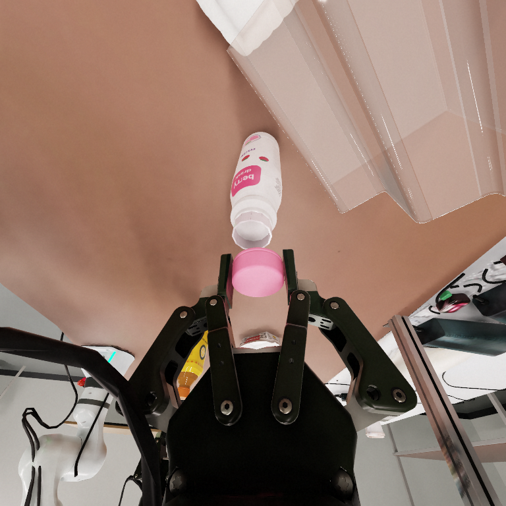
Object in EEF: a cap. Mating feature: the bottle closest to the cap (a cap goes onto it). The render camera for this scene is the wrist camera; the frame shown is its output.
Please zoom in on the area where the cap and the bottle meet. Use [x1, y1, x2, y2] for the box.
[190, 190, 290, 290]
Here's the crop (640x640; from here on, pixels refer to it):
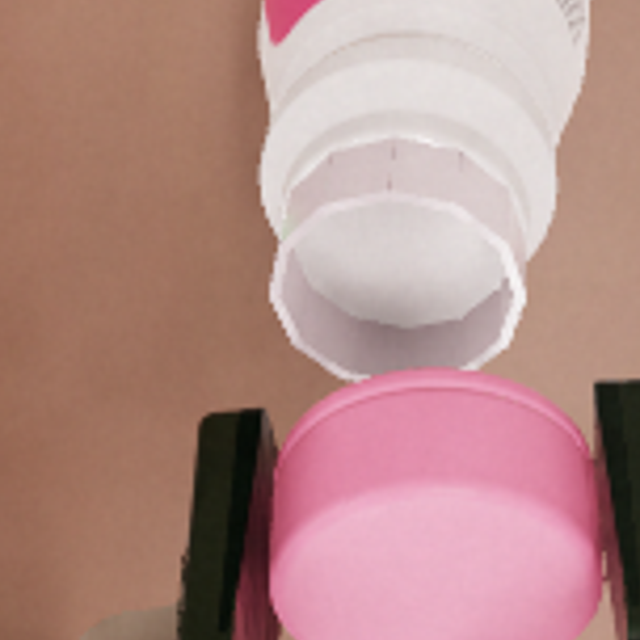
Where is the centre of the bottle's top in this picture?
(396, 296)
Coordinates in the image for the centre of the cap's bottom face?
(434, 475)
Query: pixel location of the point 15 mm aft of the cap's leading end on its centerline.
(436, 571)
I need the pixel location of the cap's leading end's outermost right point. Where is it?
(591, 480)
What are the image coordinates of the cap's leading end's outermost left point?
(275, 469)
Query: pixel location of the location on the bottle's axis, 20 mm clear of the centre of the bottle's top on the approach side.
(385, 400)
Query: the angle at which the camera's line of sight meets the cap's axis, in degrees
49.0°
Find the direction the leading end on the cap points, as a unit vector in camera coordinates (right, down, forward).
[0.00, -0.72, 0.69]
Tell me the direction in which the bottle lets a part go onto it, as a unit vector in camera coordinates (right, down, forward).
[0.06, -0.69, 0.72]
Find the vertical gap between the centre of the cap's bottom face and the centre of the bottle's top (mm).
22.9 mm
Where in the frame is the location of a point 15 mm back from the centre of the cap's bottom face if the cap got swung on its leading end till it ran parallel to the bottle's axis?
(428, 568)
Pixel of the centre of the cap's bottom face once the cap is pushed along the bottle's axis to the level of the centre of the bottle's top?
(442, 353)
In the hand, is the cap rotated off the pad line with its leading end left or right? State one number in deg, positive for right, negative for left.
0.0
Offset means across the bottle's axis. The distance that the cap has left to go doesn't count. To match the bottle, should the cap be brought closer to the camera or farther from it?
Closer
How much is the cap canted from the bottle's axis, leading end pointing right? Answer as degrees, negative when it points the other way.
-3.7
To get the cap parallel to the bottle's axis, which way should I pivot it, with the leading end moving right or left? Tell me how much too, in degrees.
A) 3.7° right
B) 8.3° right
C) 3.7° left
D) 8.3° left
A
